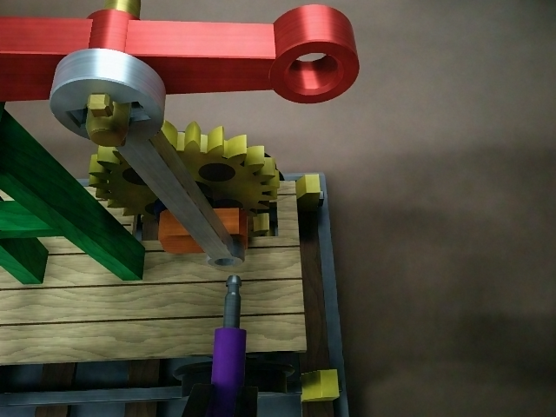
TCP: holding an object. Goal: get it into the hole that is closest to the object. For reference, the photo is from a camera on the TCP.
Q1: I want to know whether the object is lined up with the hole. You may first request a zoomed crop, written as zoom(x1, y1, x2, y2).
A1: zoom(150, 250, 280, 380)
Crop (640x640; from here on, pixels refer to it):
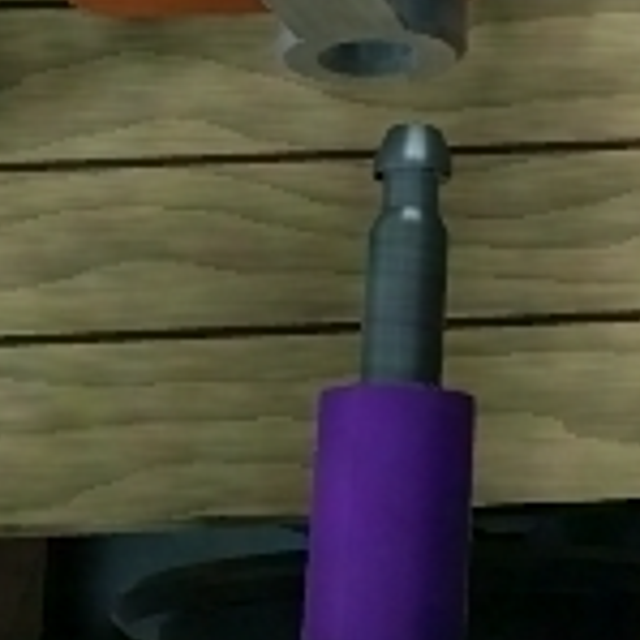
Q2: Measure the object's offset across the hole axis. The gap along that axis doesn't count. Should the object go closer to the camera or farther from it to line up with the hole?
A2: Farther
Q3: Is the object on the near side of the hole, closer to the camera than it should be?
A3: Yes
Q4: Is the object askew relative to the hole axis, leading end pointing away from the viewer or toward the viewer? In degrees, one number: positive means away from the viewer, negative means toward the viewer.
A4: -2
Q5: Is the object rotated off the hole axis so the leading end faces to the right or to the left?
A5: Right
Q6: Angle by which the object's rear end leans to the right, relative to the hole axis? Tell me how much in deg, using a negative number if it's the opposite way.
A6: -4
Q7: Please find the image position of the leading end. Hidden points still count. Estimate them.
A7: (415, 130)
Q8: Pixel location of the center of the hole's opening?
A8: (370, 57)
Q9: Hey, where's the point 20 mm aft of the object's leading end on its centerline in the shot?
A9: (399, 399)
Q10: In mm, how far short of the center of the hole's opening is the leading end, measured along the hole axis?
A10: 6.4 mm
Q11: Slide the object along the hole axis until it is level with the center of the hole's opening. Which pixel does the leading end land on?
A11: (414, 50)
